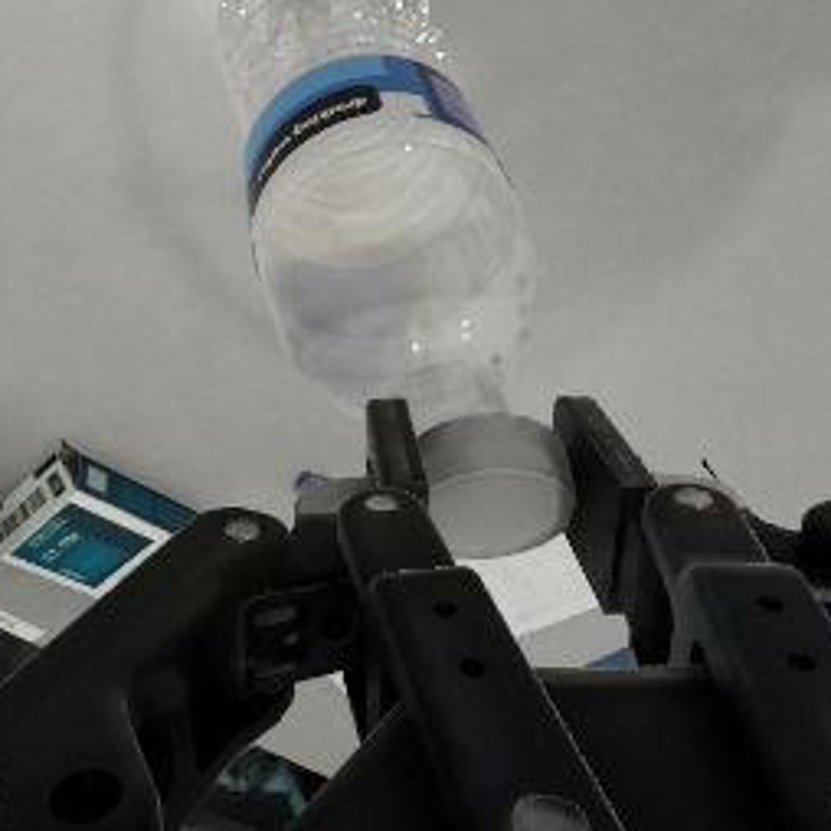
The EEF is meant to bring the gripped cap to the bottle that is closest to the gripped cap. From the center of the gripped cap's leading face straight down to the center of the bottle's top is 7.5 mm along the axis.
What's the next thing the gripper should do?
Swing the gripped cap's rear end 8 degrees right and 4 degrees closer to the camera, pivoting on its leading end. Shift the gripped cap 4.0 mm left and 1.8 mm farther from the camera. Then guide it straight on.
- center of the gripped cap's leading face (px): [481, 460]
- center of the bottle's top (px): [451, 442]
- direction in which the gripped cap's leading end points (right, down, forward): [-0.02, -0.76, 0.65]
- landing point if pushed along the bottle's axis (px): [470, 430]
